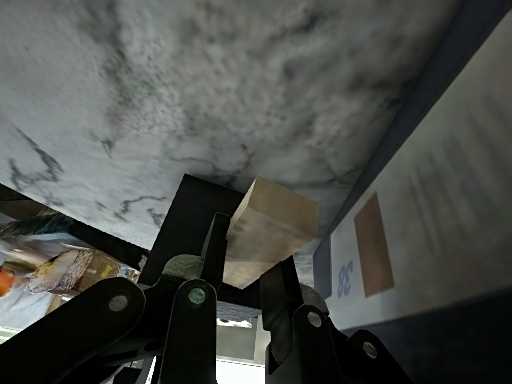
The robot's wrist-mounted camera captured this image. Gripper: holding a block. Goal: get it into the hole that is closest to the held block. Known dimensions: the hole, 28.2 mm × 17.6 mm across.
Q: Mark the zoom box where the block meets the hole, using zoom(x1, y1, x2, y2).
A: zoom(170, 160, 320, 310)
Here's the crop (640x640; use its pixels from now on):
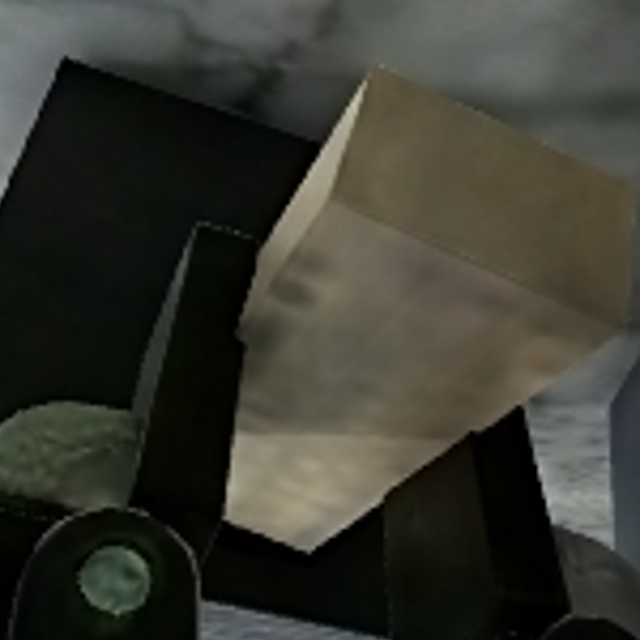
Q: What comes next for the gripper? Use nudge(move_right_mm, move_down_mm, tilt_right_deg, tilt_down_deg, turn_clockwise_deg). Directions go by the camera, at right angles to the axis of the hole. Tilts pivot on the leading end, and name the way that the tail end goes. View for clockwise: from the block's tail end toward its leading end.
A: nudge(0.0, 0.4, 0, 0, -8)
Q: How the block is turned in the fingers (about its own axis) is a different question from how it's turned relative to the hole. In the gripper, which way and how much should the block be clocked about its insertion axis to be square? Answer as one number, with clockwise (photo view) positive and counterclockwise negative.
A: -8°
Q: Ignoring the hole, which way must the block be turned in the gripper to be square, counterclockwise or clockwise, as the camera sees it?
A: It must be turned counterclockwise in the gripper.
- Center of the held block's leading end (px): [241, 469]
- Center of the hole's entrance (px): [232, 482]
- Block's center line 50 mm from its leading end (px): [377, 321]
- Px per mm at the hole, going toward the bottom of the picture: 7.2
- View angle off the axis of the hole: 21°
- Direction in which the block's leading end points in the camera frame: [-0.37, 0.56, 0.74]
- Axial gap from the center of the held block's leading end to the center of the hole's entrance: 5.0 mm
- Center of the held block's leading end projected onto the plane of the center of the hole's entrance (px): [232, 479]
